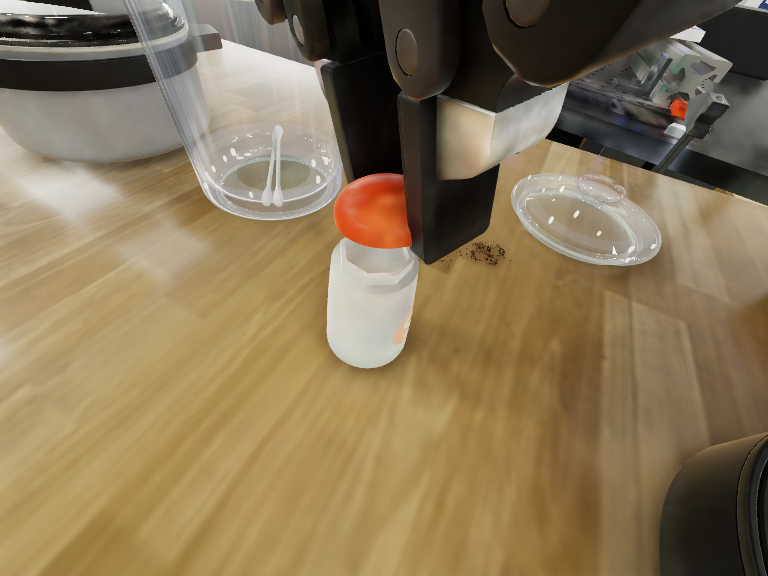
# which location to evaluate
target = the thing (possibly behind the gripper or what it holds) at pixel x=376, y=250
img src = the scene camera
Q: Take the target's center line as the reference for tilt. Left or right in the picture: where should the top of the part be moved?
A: Right
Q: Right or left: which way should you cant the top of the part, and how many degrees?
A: Right, 6 degrees
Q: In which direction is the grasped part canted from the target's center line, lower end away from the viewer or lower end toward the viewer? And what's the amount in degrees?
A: Toward, 4°
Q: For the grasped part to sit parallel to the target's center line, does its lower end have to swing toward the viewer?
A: No
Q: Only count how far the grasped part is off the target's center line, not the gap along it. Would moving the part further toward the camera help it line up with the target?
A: Yes
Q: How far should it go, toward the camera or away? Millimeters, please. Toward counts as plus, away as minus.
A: +1 mm
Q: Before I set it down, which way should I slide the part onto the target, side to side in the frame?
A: Left
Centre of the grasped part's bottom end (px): (386, 218)
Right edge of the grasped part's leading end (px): (438, 220)
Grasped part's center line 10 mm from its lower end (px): (387, 184)
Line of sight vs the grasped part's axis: 58°
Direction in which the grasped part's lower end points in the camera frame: [-0.01, 0.71, 0.71]
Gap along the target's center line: 12 mm
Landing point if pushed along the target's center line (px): (382, 249)
